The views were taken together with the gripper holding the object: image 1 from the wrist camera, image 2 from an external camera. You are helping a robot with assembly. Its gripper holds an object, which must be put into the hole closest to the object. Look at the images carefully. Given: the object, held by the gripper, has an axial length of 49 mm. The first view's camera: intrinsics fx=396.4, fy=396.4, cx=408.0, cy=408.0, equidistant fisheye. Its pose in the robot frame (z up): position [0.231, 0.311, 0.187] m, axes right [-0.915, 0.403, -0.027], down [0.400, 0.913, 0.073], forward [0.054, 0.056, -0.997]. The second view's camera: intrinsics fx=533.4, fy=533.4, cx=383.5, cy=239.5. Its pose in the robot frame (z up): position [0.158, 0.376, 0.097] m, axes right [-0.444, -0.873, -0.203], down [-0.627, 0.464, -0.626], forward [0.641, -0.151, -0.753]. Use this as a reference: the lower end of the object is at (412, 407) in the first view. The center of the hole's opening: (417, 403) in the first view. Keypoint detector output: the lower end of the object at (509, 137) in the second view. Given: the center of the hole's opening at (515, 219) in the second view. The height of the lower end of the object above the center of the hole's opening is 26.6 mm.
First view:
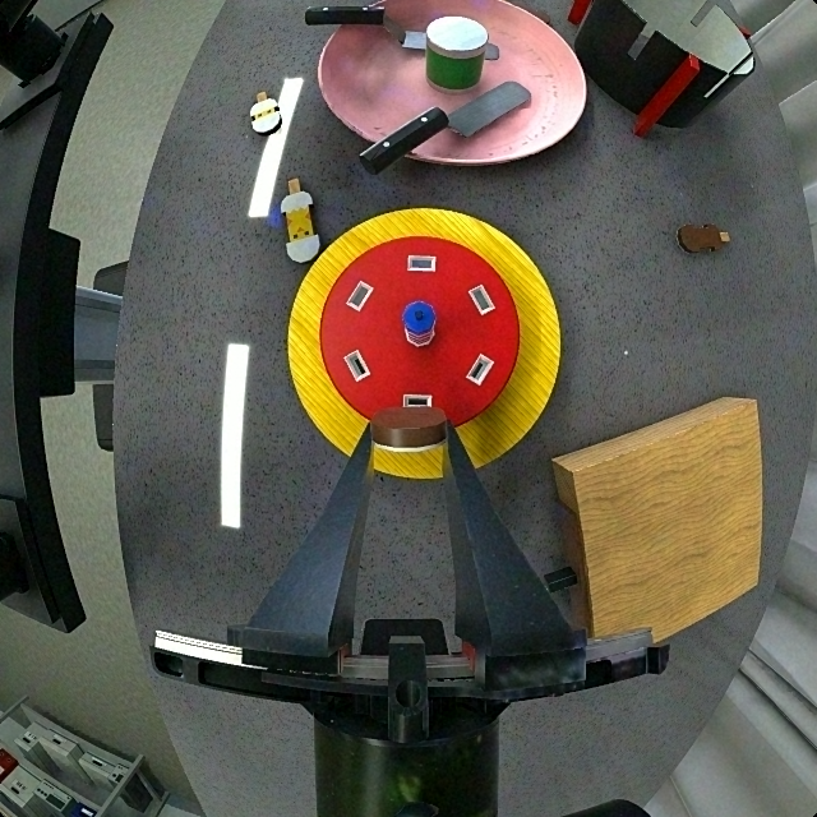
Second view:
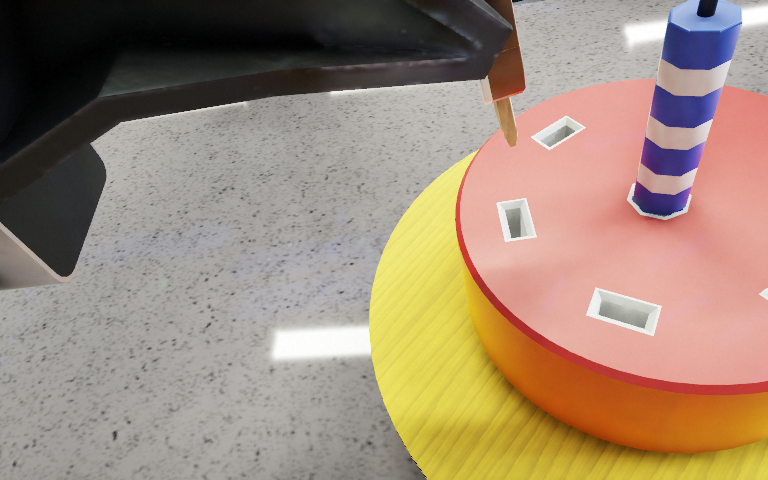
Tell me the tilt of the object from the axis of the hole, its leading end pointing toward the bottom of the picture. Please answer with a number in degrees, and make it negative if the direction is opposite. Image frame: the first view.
-8

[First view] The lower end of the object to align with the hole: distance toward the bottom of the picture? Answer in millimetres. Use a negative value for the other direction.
0

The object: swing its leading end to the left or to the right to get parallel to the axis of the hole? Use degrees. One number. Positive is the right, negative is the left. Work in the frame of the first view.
-1

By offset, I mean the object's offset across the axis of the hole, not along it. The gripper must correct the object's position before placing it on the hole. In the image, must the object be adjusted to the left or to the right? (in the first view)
To the right
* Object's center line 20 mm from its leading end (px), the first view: (410, 418)
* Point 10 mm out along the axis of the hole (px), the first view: (417, 404)
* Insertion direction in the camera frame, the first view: [0.03, -0.07, 1.00]
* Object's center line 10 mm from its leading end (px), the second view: (501, 102)
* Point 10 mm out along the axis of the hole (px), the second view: (515, 193)
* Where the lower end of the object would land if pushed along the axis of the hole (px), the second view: (512, 213)
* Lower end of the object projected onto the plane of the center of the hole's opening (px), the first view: (413, 404)
